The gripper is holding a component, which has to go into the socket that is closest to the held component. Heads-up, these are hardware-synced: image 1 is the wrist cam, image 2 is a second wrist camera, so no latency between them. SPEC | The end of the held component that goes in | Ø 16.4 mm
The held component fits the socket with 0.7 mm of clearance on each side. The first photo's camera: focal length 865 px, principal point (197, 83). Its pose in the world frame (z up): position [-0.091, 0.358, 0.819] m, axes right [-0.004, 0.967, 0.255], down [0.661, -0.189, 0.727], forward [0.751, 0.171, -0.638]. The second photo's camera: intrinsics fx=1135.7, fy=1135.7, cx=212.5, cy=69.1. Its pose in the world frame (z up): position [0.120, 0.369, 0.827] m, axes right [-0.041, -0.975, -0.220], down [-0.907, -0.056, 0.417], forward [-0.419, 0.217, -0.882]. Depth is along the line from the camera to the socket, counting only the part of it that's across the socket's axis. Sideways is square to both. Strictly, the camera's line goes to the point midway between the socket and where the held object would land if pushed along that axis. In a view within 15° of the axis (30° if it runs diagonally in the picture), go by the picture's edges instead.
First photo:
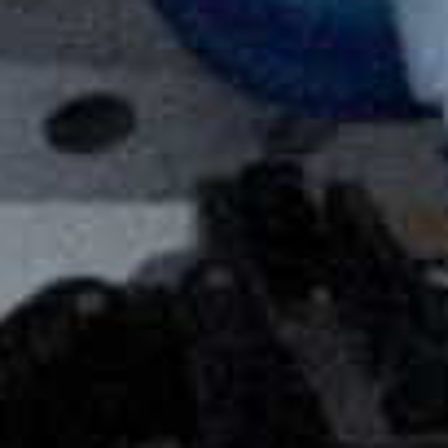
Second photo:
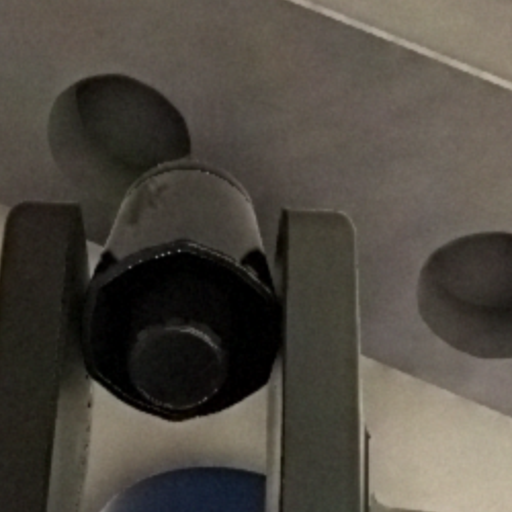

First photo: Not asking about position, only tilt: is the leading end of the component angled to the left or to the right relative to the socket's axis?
right
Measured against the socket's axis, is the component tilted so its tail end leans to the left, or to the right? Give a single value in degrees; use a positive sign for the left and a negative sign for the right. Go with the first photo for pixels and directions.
13.4
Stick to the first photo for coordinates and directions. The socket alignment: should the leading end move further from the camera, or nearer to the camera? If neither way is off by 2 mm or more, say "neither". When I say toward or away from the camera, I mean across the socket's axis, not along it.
further
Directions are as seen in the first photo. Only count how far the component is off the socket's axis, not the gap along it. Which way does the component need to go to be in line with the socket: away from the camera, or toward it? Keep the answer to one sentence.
It needs to go away from the camera.
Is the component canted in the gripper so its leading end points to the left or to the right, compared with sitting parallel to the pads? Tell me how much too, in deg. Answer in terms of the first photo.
left, 0.5°
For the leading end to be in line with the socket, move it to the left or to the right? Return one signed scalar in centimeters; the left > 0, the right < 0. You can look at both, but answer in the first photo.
-0.97
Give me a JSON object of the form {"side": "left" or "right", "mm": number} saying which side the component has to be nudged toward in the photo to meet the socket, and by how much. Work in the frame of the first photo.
{"side": "right", "mm": 9.7}
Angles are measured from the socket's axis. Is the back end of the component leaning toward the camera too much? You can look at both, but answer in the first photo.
No
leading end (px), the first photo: (269, 178)
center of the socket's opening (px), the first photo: (301, 133)
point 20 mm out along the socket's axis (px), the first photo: (334, 210)
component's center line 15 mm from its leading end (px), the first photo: (276, 246)
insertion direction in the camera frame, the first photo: [-0.25, -0.73, 0.64]
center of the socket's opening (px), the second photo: (118, 142)
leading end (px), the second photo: (187, 220)
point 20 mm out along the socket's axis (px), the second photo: (61, 233)
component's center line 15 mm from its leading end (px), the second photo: (182, 291)
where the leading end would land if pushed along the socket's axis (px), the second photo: (210, 170)
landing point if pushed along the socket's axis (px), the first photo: (253, 136)
